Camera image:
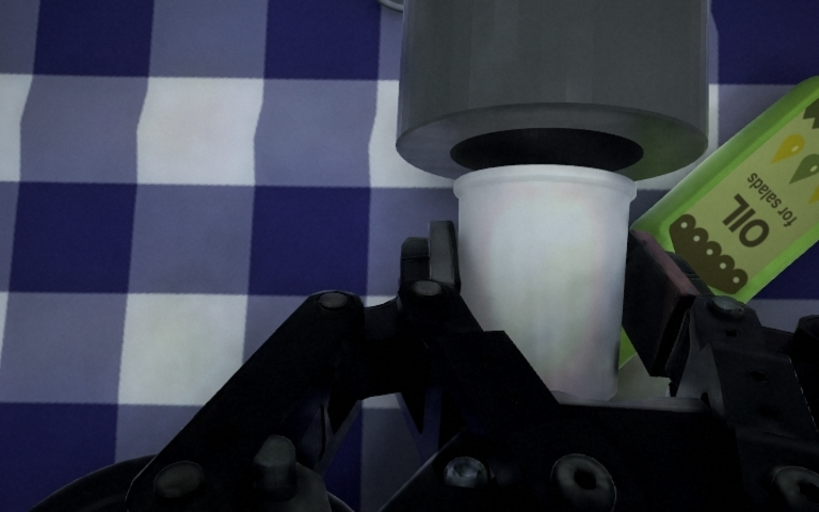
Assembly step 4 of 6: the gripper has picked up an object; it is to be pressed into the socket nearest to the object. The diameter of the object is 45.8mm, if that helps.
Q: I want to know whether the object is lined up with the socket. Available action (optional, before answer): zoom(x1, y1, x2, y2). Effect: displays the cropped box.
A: zoom(380, 60, 740, 420)
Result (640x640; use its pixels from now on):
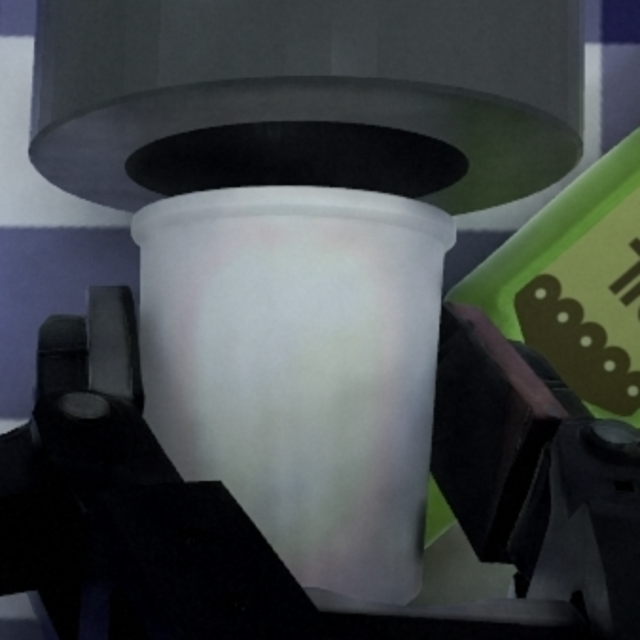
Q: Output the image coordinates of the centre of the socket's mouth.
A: [291, 172]
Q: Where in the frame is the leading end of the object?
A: [289, 225]
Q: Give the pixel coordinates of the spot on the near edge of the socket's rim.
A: [292, 120]
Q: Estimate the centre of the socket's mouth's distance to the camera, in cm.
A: 15.8 cm
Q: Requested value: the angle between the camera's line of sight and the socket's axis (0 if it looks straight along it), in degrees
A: 74.8°
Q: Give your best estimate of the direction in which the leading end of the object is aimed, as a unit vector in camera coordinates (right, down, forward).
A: [0.06, -0.99, 0.11]
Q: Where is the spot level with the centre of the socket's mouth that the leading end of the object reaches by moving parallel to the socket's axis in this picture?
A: [290, 186]
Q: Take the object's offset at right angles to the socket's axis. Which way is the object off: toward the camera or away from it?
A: Away from the camera, 7.9 mm.
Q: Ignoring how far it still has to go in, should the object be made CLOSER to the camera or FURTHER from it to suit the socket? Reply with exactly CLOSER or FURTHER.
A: CLOSER
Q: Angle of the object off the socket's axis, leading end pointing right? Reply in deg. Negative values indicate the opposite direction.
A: 0.4
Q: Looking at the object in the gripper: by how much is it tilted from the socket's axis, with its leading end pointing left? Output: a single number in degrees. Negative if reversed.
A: -0.4
